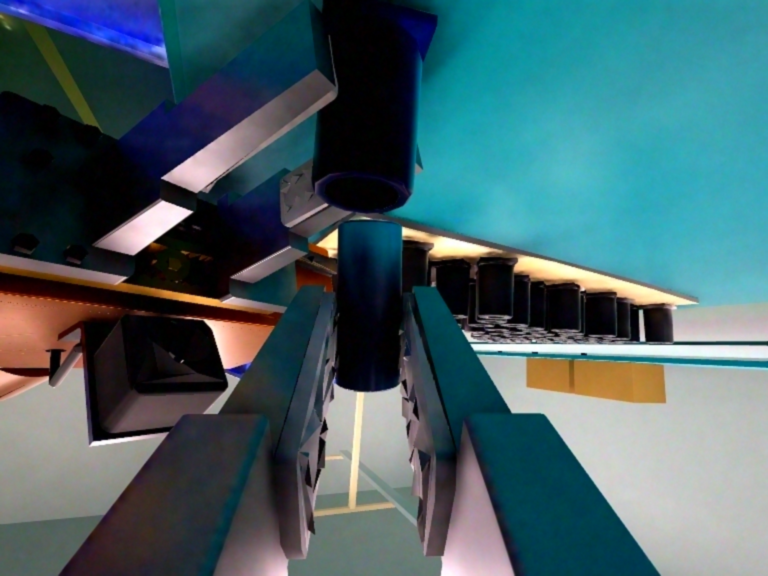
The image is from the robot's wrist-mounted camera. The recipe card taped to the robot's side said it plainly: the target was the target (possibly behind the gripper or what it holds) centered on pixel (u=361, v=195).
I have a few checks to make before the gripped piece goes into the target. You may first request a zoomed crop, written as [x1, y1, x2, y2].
[230, 90, 530, 390]
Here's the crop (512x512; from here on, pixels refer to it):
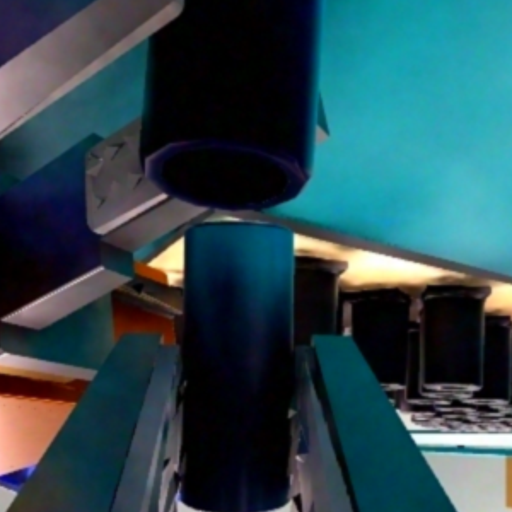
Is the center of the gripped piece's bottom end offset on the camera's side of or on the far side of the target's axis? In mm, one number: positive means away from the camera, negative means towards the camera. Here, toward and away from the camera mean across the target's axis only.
3
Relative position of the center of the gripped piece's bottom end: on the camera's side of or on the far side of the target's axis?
Far side
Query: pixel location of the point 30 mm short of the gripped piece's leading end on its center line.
(235, 493)
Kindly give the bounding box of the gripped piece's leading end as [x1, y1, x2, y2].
[183, 219, 294, 239]
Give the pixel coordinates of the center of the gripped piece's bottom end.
(239, 230)
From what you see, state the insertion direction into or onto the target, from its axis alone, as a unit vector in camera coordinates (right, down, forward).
[0.07, -0.98, 0.18]
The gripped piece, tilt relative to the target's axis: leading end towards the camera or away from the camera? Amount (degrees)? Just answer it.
Towards, 10 degrees
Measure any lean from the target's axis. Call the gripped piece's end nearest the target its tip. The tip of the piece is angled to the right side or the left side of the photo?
It is angled to the left side.
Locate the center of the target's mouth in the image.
(224, 179)
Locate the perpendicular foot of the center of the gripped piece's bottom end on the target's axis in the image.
(221, 218)
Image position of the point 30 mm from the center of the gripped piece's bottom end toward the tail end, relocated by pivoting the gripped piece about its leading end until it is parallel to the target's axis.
(218, 500)
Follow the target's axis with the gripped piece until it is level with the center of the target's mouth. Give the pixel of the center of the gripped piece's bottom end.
(242, 193)
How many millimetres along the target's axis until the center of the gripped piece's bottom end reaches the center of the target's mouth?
4 mm
